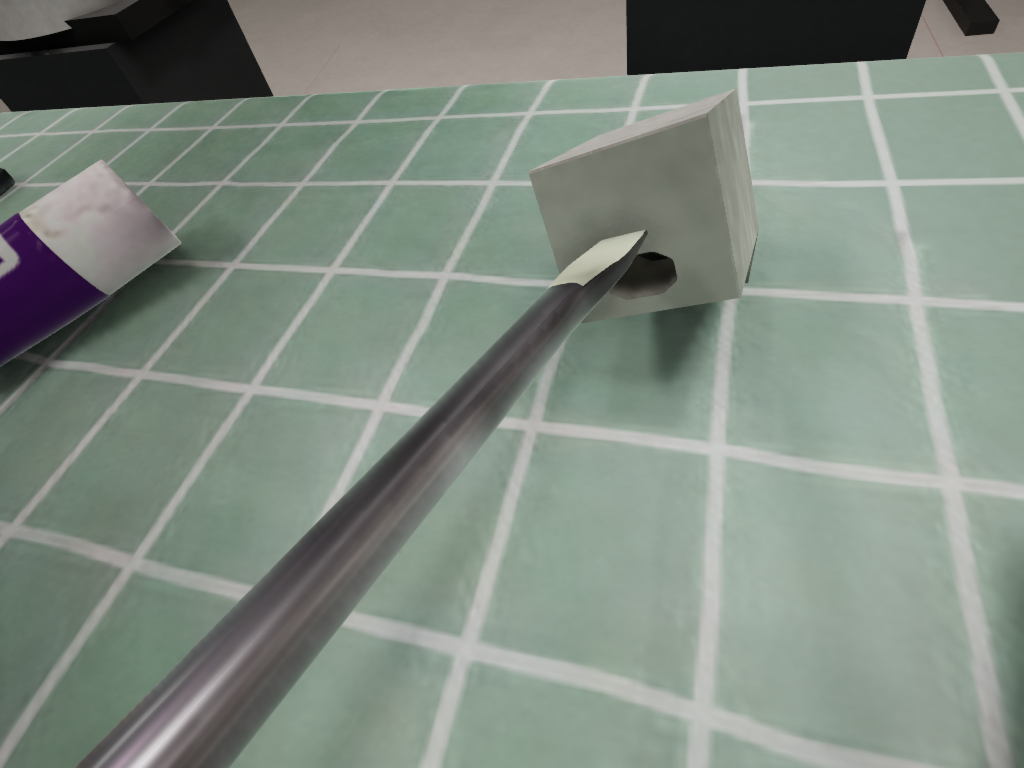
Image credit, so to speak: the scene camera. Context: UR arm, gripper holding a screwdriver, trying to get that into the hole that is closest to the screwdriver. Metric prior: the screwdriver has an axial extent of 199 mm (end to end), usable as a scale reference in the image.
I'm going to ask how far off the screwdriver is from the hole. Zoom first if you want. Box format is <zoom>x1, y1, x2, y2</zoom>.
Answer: <zoom>510, 80, 760, 330</zoom>
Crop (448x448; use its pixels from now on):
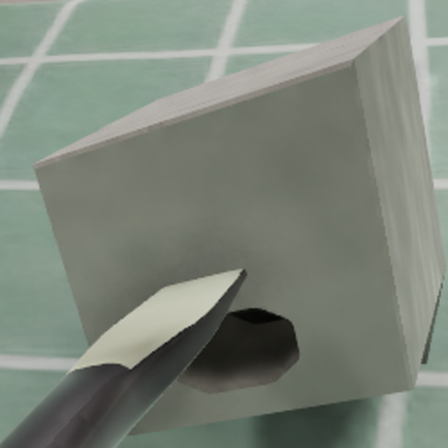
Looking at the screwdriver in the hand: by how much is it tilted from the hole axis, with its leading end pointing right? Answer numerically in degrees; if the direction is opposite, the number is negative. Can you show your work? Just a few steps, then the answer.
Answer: Leading end at (203, 282)
30 mm back along its center line: (80, 421)
If it were straight, that would be at (87, 414)
The difference has a component of 5.9 px left
At about 14.38 px/mm, that's 5.9 / 14.38 = 0.4 mm
Its tail end leans asin(0.4 / 30) = 1° that way, so its leading end points right
Answer: 1
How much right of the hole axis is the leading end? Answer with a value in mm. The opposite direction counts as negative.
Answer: -1.3
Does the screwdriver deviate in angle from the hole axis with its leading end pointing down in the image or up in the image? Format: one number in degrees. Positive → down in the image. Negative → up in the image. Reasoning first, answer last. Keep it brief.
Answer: Leading end at (203, 282)
30 mm back along its center line: (80, 421)
If it were straight, that would be at (87, 414)
The difference has a component of 8.7 px down in the image
At about 13.72 px/mm, that's 8.7 / 13.72 = 0.6 mm
Its tail end leans asin(0.6 / 30) = 1° that way, so its leading end points up in the image
Answer: -1
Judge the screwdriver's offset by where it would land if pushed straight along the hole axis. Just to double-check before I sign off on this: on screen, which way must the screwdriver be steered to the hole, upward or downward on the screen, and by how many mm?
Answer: Downward, 10.0 mm
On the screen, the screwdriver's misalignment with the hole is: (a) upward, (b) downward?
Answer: (a) upward
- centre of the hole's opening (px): (231, 352)
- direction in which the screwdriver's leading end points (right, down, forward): [0.42, -0.50, 0.75]
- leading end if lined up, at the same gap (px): (206, 389)
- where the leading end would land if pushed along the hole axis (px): (230, 252)
